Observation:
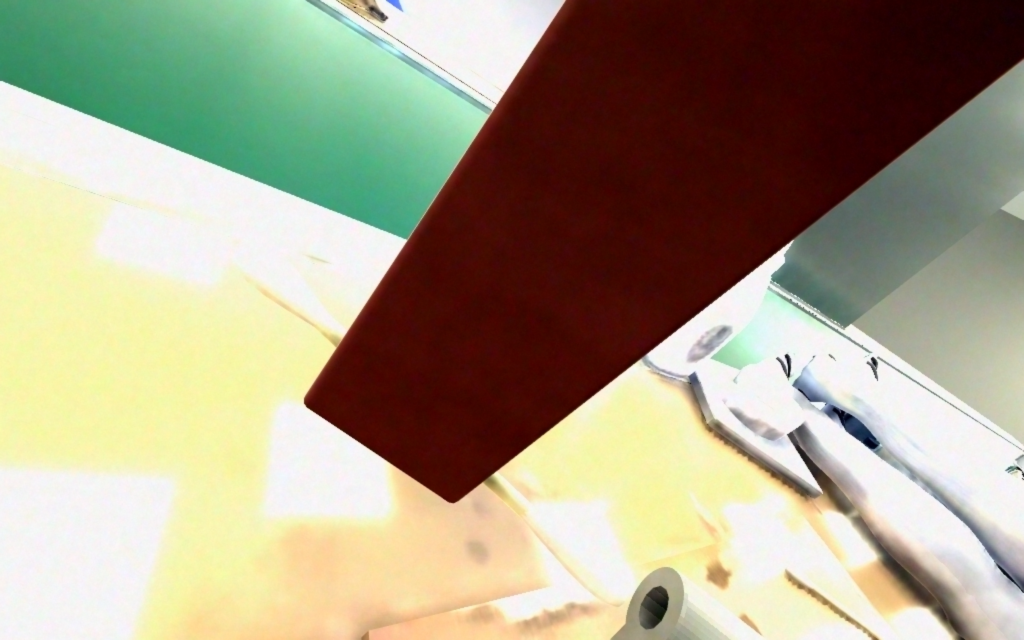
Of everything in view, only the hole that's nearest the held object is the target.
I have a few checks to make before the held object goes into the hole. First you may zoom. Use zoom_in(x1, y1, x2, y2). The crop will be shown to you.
zoom_in(460, 340, 760, 640)
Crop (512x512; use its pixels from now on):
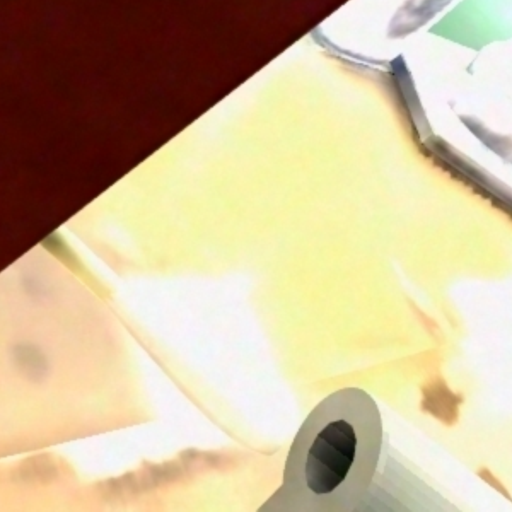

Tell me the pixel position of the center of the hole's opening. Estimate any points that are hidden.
(330, 456)

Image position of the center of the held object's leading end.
(277, 445)

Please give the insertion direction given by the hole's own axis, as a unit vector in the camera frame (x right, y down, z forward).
[0.79, 0.62, 0.02]

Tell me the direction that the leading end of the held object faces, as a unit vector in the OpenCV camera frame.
[0.66, 0.71, 0.24]

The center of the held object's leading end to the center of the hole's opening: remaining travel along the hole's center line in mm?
3.3 mm

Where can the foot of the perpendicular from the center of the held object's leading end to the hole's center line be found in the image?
(299, 432)

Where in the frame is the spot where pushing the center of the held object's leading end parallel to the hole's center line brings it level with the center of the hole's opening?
(307, 468)

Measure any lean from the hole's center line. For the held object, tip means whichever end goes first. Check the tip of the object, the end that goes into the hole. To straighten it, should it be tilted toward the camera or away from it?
Toward the camera

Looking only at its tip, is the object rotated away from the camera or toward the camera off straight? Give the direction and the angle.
Away from the camera, 15°

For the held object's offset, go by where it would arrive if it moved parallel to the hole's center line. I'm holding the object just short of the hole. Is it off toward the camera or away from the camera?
It's off away from the camera.

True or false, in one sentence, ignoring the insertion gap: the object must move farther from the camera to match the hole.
False, it must not move farther from the camera.
